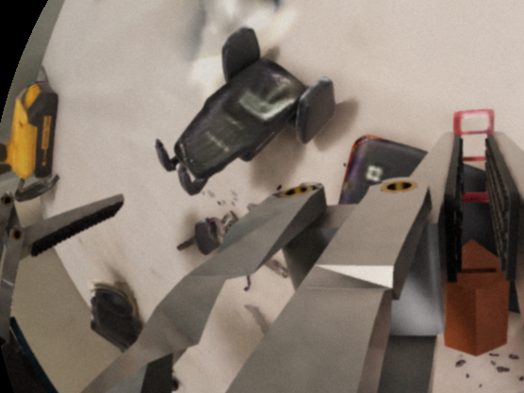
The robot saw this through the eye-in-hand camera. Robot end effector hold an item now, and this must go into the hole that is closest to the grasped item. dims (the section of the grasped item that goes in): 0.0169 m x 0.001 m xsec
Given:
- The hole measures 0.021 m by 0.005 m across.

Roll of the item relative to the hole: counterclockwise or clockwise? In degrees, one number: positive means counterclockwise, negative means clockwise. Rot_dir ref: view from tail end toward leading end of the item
-5
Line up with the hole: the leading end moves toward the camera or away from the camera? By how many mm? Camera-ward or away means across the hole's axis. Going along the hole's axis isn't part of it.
3.3 mm away
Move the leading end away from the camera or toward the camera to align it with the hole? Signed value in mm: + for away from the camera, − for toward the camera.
3.3
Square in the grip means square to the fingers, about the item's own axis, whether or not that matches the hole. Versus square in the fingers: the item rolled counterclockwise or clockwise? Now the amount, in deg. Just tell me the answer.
4° clockwise
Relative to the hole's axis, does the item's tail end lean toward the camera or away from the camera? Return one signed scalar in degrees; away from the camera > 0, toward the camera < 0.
-8
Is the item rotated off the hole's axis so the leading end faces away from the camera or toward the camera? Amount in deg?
8° away
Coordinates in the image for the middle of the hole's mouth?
[474, 270]
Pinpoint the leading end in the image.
[473, 202]
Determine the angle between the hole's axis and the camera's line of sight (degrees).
64
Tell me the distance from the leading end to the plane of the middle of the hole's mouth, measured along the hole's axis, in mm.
34.0
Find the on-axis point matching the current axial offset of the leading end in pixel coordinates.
[473, 200]
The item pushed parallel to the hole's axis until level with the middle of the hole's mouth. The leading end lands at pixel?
[474, 273]
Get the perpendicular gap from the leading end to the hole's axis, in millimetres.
3.3
